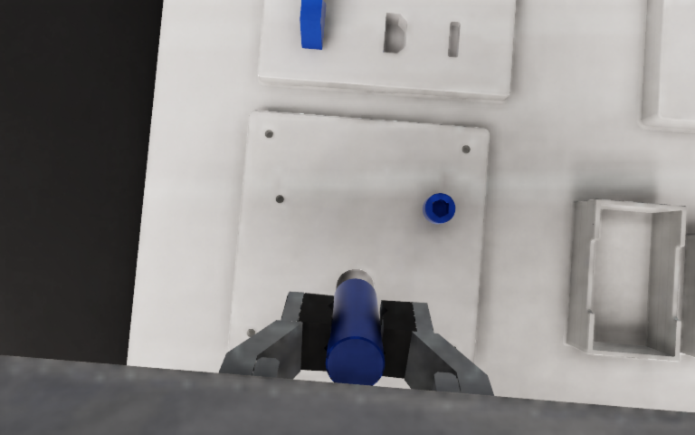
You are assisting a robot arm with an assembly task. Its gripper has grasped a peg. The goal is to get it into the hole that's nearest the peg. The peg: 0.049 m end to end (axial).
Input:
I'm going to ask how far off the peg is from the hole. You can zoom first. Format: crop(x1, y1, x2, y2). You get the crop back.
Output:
crop(280, 210, 440, 370)
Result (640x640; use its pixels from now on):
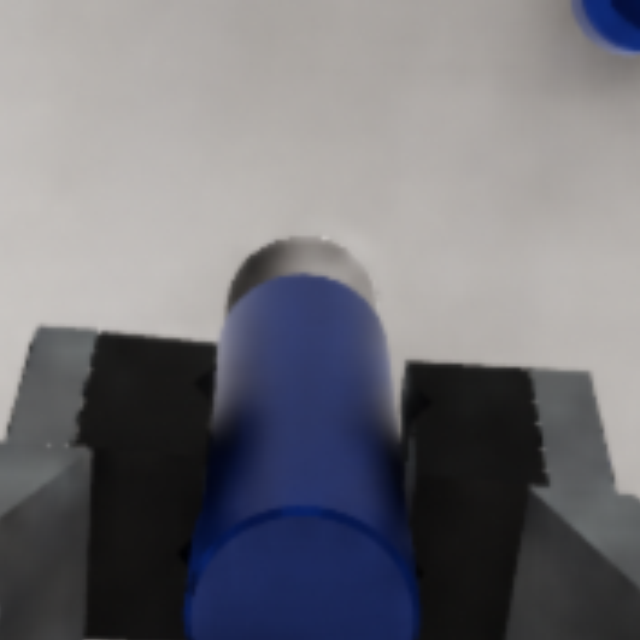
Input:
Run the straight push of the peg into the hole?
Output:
Not yet. Swing the peg's rear end 14° toward the top of the picture, pivoting on its leading end. Then push it straight in.
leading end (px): (302,354)
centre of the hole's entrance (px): (302,313)
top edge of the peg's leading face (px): (302,272)
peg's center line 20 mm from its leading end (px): (302,443)
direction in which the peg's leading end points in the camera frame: [0.02, -0.19, 0.98]
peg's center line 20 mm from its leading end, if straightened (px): (304,385)
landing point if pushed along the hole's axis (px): (300,314)
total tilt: 14°
